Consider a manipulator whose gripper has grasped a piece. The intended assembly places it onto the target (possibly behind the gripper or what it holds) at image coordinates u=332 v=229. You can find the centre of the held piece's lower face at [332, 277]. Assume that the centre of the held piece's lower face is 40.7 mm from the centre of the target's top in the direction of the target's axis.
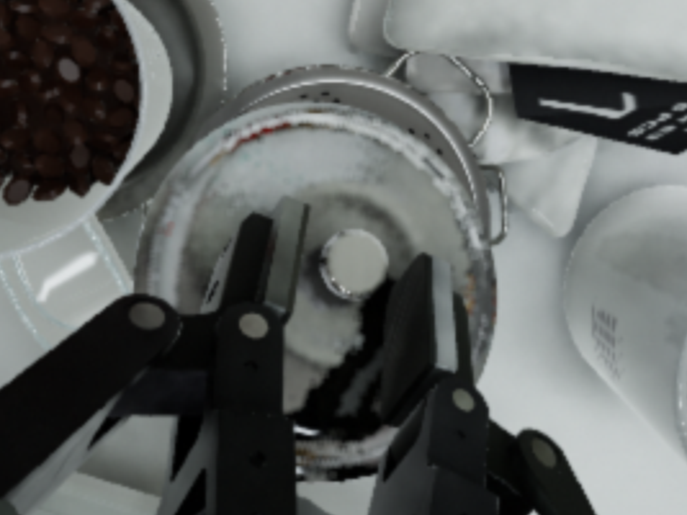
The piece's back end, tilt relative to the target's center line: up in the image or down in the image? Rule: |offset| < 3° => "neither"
up
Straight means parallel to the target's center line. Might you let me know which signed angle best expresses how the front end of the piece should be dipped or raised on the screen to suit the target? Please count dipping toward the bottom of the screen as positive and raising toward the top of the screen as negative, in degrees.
-23.7°
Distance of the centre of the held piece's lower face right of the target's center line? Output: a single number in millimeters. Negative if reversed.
-1.1
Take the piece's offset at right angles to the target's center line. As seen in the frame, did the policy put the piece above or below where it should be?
Below
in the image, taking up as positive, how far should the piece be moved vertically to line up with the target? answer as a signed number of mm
+4.6 mm
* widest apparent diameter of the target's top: 331 px
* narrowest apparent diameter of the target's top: 319 px
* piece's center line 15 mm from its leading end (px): [352, 265]
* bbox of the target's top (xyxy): [163, 66, 491, 388]
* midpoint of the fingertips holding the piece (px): [352, 252]
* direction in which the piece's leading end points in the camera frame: [-0.44, 0.35, 0.82]
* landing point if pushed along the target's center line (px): [329, 244]
